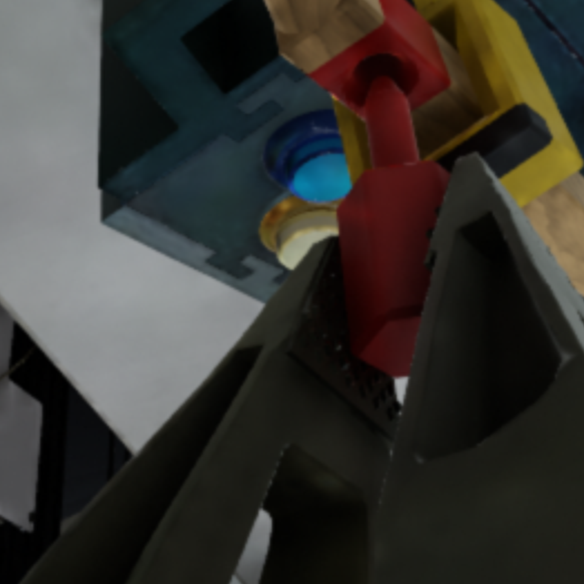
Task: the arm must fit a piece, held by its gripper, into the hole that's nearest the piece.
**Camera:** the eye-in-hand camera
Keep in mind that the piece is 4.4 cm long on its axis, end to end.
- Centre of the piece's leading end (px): (381, 81)
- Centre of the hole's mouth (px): (381, 80)
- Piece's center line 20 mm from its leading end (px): (399, 185)
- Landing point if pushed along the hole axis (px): (379, 72)
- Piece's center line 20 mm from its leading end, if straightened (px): (410, 180)
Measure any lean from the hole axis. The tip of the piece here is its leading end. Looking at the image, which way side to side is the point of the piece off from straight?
Right
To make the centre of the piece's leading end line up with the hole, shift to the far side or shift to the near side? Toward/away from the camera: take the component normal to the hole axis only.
Far side
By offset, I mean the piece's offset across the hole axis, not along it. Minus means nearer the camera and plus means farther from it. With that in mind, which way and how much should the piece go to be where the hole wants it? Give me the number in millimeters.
+2.1 mm
